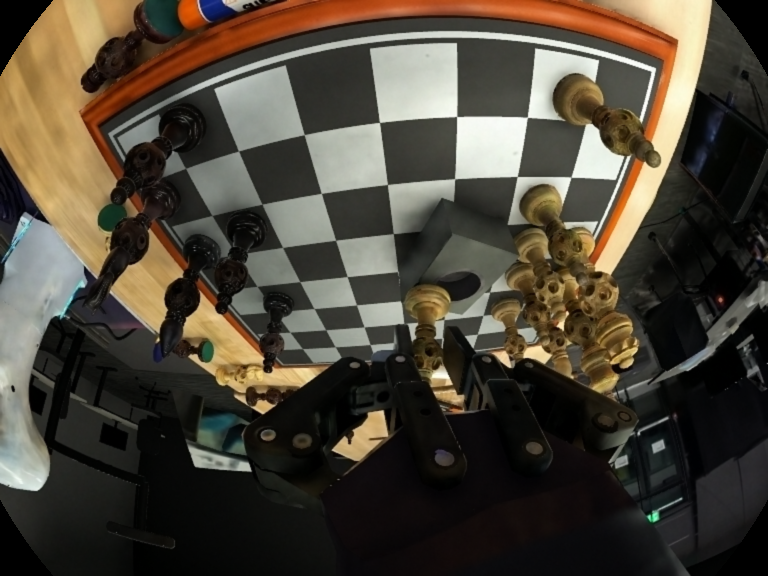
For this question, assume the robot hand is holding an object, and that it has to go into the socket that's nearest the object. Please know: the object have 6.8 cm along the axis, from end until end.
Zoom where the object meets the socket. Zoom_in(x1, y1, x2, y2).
zoom_in(320, 240, 490, 410)
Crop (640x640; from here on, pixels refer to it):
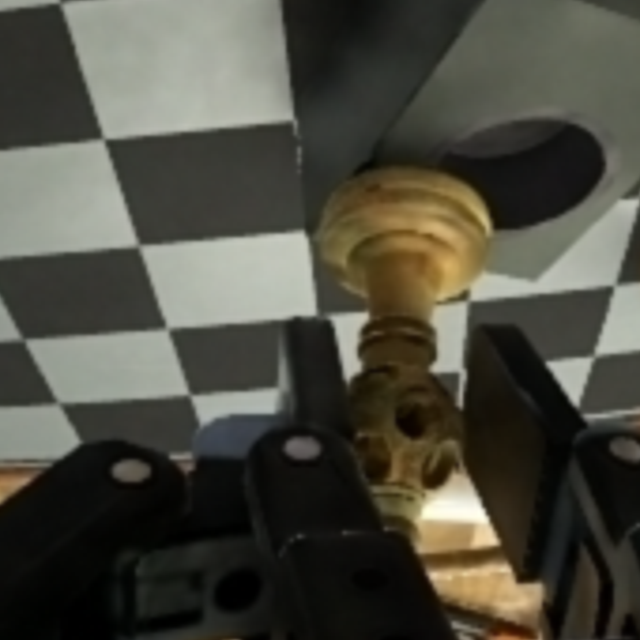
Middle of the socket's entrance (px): [517, 178]
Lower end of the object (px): [407, 217]
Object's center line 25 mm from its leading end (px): [399, 343]
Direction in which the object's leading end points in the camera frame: [0.14, -0.77, 0.63]
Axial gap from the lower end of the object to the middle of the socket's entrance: 6.3 mm
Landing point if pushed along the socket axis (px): [403, 187]
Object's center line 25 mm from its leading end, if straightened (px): [425, 346]
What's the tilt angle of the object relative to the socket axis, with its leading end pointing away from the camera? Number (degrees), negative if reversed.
4
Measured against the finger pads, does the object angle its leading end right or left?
Right
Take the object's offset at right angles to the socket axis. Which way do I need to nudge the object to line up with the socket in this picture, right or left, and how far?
Right, 19.7 mm
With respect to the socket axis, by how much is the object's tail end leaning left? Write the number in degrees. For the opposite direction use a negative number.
9
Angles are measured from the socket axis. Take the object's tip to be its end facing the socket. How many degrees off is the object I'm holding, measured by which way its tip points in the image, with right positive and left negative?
9°
